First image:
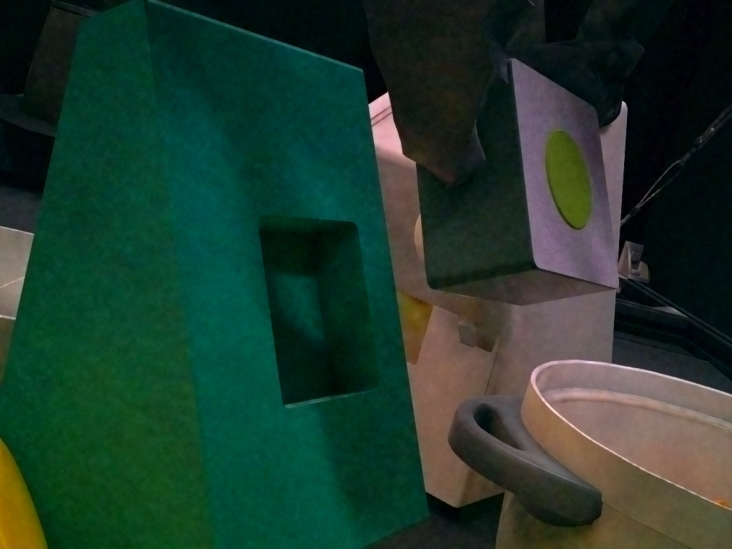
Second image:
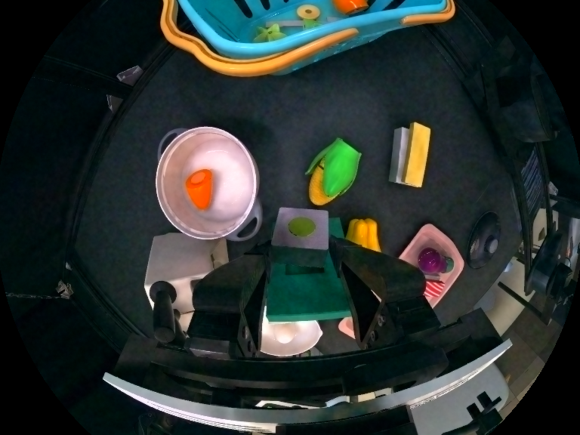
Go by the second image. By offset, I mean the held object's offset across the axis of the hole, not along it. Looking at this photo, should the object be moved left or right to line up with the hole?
It should be moved right.
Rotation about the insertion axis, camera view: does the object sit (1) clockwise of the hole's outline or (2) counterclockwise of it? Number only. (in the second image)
1
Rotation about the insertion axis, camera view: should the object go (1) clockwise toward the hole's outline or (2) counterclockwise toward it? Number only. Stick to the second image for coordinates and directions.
2
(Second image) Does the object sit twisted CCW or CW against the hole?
It sits twisted 8° CW.
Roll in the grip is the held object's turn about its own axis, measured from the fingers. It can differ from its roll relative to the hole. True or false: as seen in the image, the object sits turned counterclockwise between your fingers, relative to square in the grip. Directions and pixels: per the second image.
False
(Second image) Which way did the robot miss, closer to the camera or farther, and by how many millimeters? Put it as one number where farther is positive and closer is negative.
-14.8 mm
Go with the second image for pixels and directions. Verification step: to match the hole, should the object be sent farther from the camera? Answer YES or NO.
YES
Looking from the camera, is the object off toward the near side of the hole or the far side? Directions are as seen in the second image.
Near side
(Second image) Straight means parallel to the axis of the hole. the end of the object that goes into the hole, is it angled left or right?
left
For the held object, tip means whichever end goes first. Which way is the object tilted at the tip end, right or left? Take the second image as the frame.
Left
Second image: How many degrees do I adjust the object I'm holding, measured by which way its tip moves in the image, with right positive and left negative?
4°
